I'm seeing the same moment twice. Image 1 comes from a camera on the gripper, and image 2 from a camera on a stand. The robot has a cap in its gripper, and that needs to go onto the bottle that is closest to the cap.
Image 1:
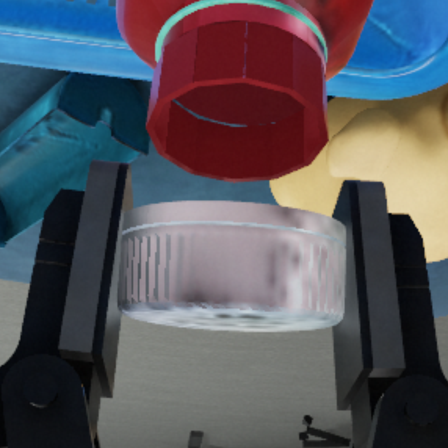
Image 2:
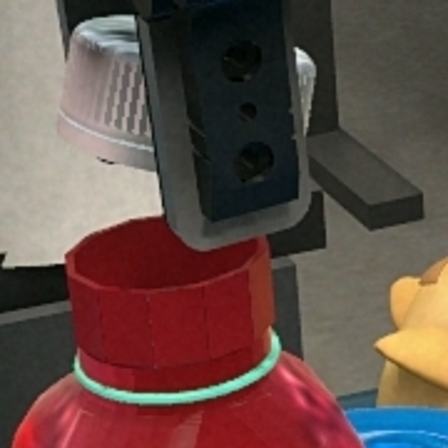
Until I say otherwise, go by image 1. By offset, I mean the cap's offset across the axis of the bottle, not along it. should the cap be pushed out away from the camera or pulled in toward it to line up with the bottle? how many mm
pulled in toward the camera, 4.1 mm

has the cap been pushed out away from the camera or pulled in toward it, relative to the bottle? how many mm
pushed out away from the camera, 4.1 mm
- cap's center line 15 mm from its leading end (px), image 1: (230, 311)
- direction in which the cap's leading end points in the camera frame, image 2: [-0.12, 0.91, 0.40]

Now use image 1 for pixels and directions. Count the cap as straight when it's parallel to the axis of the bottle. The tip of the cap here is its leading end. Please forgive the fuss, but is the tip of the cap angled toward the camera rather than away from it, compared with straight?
Yes
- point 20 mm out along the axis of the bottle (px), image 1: (233, 229)
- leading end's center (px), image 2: (178, 144)
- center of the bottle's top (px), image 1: (237, 134)
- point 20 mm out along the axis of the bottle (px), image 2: (153, 136)
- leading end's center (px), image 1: (233, 228)
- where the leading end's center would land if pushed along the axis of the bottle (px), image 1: (236, 147)

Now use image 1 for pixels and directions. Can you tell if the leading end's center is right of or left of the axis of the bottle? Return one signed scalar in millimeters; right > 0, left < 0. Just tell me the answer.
-0.1
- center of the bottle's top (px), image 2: (165, 251)
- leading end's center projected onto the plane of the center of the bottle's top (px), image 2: (188, 245)

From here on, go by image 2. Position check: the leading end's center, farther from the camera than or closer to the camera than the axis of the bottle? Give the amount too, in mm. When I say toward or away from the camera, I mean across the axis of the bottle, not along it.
farther, 1.3 mm

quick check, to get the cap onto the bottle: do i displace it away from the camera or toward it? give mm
toward the camera, 1.3 mm

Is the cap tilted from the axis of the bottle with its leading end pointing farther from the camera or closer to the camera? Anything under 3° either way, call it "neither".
closer

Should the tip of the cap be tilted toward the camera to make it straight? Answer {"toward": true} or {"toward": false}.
{"toward": false}
